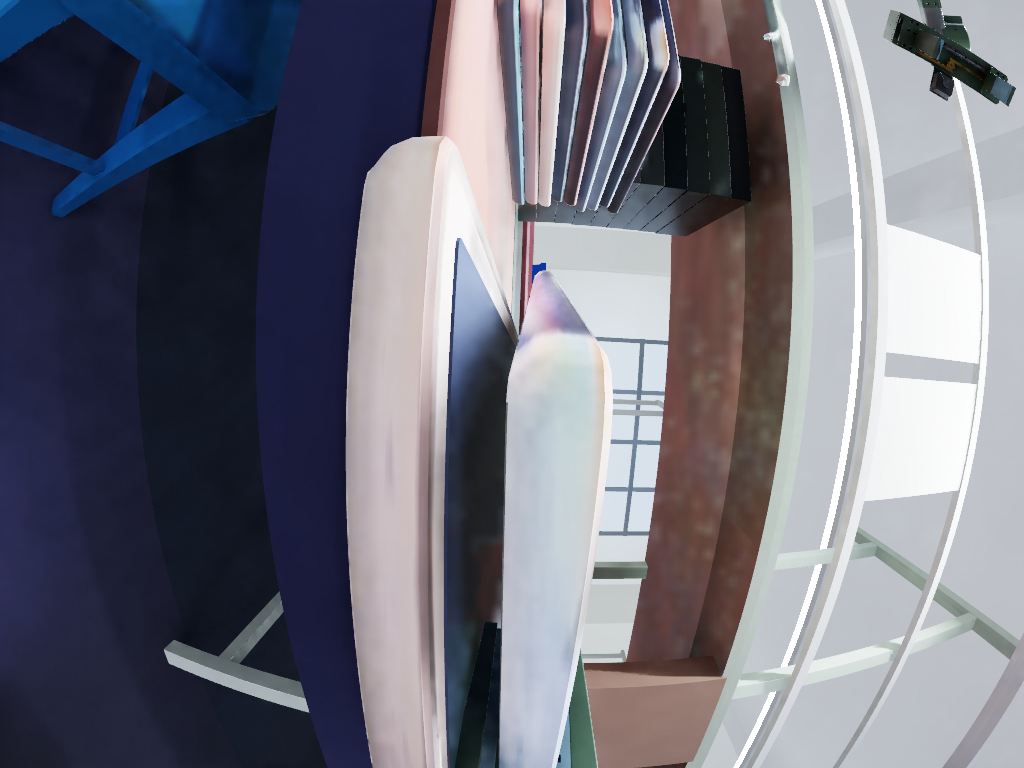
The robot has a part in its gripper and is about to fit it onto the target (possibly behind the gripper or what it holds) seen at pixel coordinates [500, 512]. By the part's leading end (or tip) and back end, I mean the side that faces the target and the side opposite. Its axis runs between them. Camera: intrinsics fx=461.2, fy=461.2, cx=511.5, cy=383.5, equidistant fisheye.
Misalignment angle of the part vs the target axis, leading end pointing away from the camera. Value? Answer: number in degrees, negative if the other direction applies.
0
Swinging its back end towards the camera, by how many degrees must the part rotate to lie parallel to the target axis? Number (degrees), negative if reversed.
0
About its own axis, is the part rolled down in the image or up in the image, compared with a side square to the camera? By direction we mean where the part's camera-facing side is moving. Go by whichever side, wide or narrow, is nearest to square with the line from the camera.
Down
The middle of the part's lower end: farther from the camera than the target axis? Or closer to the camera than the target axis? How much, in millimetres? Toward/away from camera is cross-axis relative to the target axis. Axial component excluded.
Can't tell exactly from this view: somewhere between 8 mm closer and 21 mm farther. I'd look again from closer, or from another side.
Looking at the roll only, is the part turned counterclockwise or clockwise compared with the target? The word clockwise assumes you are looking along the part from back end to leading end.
Counterclockwise
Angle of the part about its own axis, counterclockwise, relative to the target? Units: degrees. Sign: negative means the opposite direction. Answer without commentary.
15
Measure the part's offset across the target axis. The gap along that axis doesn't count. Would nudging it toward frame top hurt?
Yes
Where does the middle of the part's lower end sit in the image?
(523, 481)
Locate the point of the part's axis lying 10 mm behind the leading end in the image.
(545, 482)
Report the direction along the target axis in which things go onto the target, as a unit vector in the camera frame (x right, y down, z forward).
[-1.00, -0.04, 0.04]
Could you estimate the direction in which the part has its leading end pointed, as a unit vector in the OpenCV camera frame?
[-1.00, -0.04, 0.05]
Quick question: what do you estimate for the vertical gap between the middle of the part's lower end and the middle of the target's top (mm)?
10 mm
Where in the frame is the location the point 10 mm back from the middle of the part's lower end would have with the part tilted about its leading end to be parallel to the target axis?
(545, 482)
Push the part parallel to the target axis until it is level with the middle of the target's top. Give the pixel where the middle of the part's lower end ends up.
(503, 480)
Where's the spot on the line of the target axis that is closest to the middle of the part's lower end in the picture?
(522, 513)
